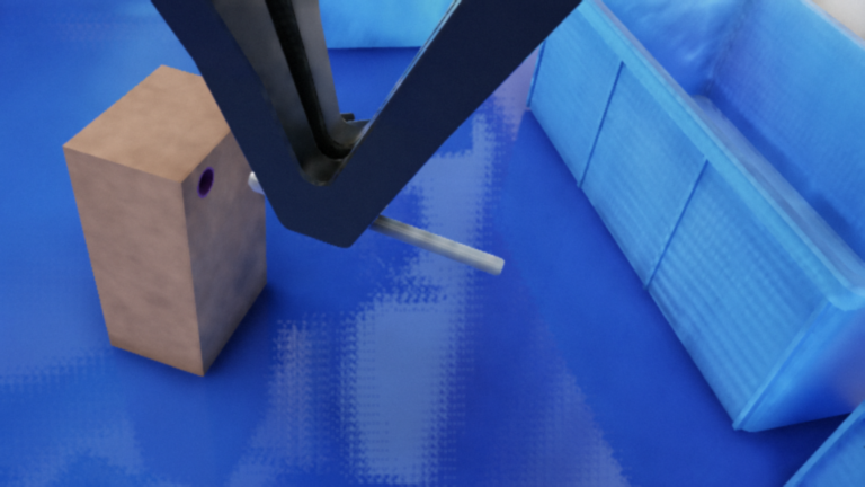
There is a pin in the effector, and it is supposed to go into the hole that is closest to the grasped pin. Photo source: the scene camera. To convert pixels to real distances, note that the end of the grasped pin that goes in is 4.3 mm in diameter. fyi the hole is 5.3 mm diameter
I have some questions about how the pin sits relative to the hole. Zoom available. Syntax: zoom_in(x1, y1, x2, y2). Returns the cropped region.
zoom_in(130, 0, 440, 310)
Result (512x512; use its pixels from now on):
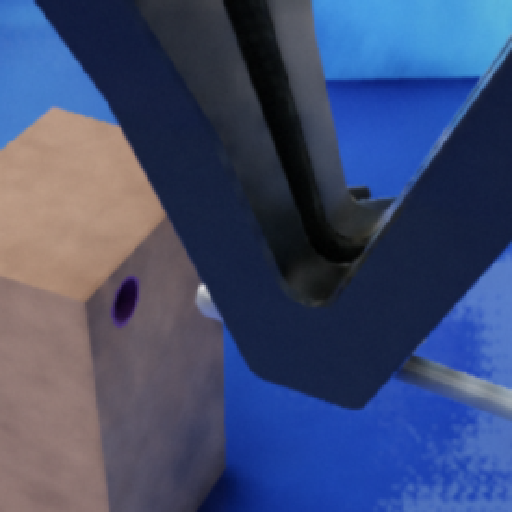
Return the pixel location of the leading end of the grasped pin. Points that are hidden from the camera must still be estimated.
(199, 292)
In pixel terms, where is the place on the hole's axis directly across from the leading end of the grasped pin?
(202, 325)
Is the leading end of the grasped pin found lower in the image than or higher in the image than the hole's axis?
Higher
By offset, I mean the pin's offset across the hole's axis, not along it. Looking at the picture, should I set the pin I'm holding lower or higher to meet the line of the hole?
lower
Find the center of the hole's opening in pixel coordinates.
(126, 301)
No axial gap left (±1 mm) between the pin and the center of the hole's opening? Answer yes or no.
No
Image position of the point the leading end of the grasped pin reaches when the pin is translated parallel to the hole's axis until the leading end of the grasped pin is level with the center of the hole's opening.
(120, 268)
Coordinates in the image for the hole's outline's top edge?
(132, 279)
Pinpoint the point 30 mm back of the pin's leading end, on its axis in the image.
(455, 385)
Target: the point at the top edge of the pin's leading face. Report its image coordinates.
(206, 274)
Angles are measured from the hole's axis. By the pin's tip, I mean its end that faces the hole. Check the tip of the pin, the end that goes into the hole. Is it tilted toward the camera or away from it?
Toward the camera
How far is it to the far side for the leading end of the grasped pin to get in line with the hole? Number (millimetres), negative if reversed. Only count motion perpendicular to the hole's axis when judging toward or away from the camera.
+4
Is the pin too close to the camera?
Yes.
